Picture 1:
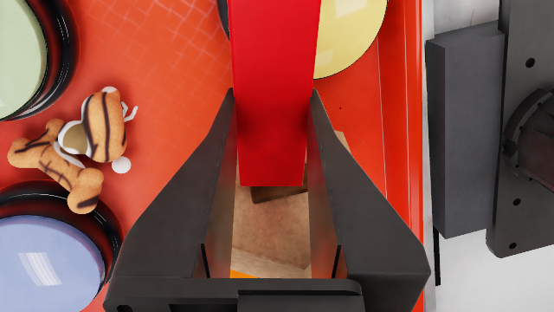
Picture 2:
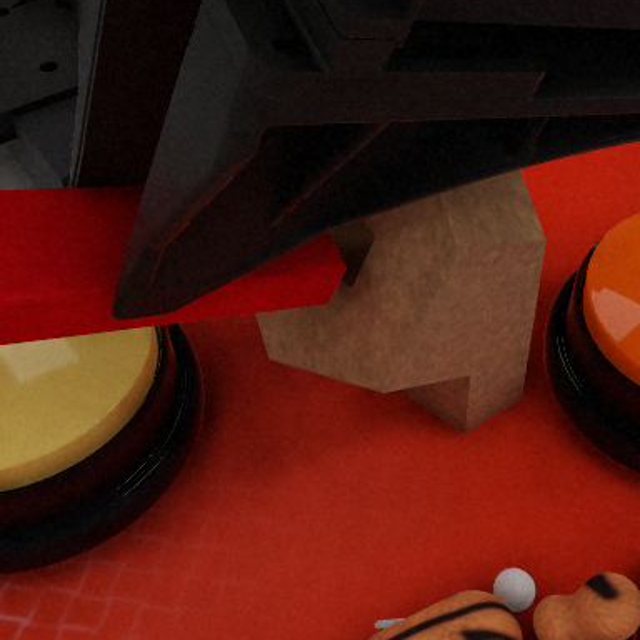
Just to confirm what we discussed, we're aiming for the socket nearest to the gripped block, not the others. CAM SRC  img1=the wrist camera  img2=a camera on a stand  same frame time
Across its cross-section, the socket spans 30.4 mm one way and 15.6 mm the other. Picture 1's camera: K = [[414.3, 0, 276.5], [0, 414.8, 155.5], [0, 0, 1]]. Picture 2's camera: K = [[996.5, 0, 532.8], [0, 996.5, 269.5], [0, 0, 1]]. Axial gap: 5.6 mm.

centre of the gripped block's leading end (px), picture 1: (271, 176)
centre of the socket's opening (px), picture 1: (281, 183)
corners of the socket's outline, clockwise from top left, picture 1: (246, 176), (307, 162), (316, 189), (252, 204)
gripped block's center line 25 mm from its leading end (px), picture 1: (271, 136)
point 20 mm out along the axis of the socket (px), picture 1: (278, 159)
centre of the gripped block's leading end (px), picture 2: (316, 241)
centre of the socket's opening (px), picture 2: (327, 225)
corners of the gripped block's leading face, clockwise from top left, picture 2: (302, 177), (350, 267), (330, 306), (285, 217)
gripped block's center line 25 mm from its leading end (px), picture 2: (213, 249)
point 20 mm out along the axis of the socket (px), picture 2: (258, 226)
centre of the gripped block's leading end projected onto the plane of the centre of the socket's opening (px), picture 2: (334, 240)
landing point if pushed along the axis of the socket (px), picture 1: (272, 182)

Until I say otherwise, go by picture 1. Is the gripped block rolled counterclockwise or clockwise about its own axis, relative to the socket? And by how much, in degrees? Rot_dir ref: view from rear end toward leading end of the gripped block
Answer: 11° clockwise

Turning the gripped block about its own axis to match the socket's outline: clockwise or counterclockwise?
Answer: counterclockwise

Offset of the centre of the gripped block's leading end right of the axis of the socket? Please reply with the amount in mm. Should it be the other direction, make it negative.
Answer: -4.2

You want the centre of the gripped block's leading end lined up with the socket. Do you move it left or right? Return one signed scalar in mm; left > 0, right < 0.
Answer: -4.2

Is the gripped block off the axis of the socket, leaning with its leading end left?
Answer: yes

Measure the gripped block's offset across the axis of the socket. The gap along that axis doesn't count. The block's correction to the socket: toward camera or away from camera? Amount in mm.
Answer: Toward camera, 1.2 mm.

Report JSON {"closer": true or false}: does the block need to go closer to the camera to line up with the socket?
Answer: {"closer": true}

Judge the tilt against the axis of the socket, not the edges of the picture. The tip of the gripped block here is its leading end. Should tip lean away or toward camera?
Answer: away

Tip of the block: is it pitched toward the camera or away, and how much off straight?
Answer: Toward, 9°
